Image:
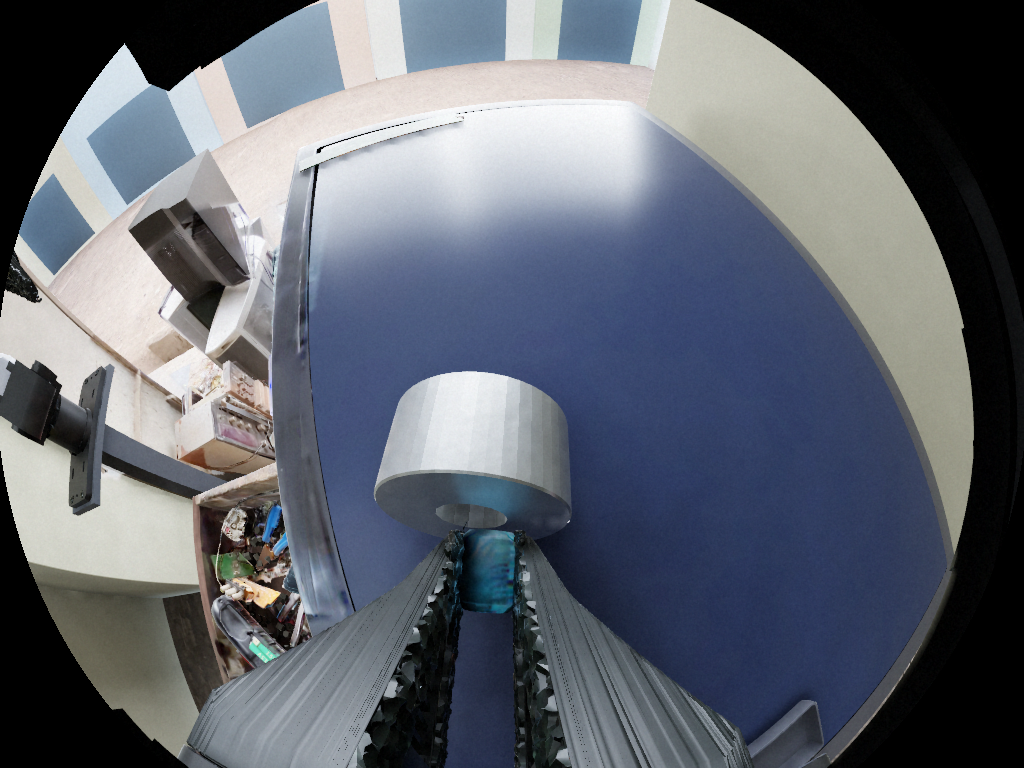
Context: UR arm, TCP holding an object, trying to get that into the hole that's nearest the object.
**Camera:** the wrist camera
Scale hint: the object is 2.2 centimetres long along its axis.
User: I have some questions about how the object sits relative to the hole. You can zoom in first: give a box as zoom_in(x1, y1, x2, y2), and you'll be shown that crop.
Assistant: zoom_in(360, 460, 570, 670)
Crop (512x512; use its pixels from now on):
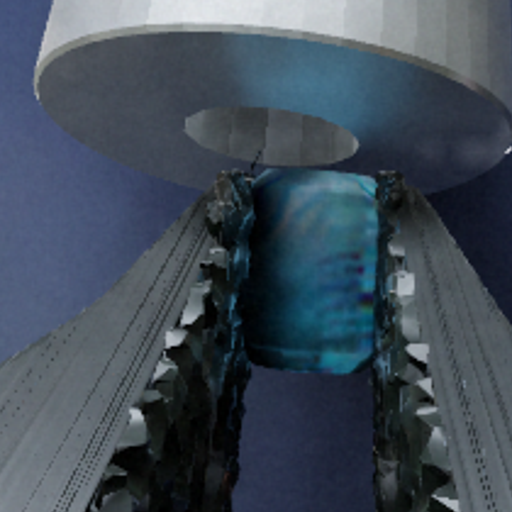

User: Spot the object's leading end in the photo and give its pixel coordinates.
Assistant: [320, 176]

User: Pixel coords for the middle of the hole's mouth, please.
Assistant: [271, 139]

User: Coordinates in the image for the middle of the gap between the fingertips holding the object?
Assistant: [317, 216]

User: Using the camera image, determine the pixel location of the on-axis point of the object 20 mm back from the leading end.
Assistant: [308, 349]

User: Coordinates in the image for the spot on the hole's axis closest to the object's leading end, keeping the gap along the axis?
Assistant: [266, 180]

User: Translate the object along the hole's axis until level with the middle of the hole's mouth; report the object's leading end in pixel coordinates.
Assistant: [323, 133]

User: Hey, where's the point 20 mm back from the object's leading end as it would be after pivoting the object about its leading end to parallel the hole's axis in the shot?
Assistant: [307, 349]

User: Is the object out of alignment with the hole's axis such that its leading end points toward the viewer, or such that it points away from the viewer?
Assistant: toward

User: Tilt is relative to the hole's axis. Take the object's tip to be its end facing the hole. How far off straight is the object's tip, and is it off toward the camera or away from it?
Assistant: 11°, toward the camera

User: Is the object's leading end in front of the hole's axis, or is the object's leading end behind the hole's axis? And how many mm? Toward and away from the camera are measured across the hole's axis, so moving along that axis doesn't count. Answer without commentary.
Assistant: in front, 3.6 mm

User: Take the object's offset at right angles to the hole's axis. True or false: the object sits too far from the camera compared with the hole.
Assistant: False

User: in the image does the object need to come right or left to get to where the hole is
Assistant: left

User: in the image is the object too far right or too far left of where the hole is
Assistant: too far right

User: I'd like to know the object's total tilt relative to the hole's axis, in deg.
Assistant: 12°
